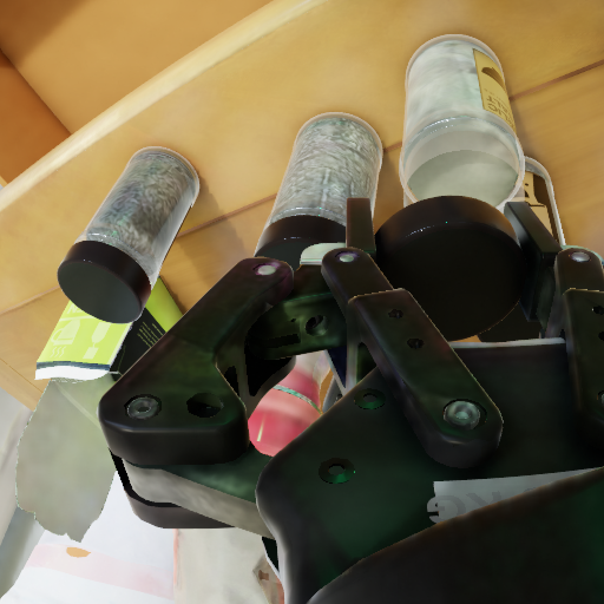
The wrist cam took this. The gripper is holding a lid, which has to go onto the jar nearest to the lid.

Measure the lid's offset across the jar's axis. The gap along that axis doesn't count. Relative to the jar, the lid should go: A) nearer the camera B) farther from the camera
A
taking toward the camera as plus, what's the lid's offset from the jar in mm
-0.9 mm
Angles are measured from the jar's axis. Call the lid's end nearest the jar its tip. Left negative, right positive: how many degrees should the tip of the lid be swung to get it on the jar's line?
9°
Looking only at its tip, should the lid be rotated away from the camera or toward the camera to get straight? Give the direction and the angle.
Toward the camera, 6°
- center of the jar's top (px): (462, 176)
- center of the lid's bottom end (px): (442, 259)
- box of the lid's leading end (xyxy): [366, 195, 517, 314]
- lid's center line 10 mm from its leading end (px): (448, 282)
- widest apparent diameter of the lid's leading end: 153 px
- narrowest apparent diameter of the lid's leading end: 117 px
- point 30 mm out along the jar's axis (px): (466, 236)
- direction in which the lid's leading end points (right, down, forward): [0.00, -0.54, 0.84]
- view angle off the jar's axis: 37 degrees
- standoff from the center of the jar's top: 38.5 mm
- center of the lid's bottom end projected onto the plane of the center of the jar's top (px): (442, 179)
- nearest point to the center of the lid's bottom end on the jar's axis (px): (467, 256)
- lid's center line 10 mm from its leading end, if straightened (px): (442, 285)
